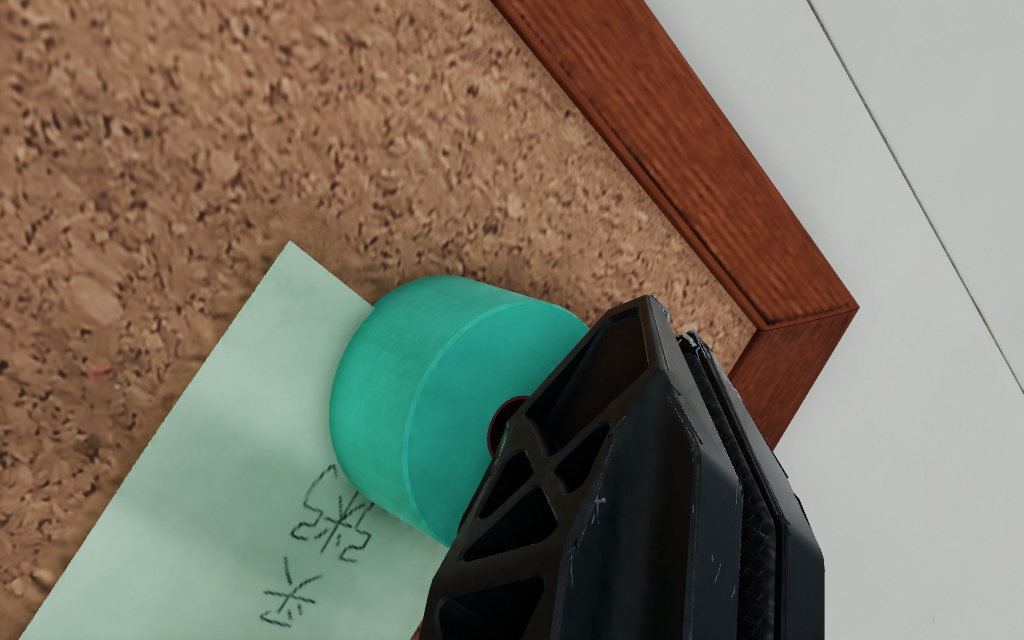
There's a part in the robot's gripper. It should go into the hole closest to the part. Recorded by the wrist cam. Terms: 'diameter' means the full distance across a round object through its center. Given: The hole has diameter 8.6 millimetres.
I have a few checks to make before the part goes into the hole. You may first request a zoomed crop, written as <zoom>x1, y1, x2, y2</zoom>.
<zoom>320, 190, 660, 530</zoom>
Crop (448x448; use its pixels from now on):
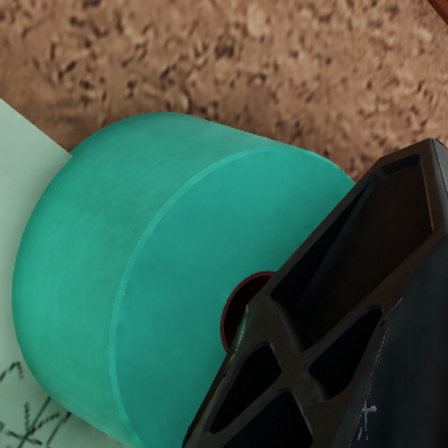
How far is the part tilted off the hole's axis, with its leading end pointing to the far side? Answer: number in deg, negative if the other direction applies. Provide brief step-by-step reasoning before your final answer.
If it were straight, the part would be seen about 43° from end-on
It's seen about 33° from end-on
Its rear end leans 43 - 33 = 10° to the near side, so its leading end points to the far side
Answer: 10
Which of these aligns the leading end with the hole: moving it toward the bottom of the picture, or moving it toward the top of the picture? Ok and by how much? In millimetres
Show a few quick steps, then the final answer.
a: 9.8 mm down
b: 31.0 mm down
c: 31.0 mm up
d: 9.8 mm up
Leading end at [303, 225], hole at [259, 318]
Gap along the axis ≈ 3.4 mm
Pushed straight in, it lands at [281, 217]
Its miss has a component of 101.5 px toward the top of the picture
Scale that way ≈ 10.38 px/mm
Offset = 101.5 / 10.38 = 9.8 mm
Answer: a
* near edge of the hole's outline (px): [228, 306]
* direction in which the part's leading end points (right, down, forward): [-0.48, -0.15, 0.86]
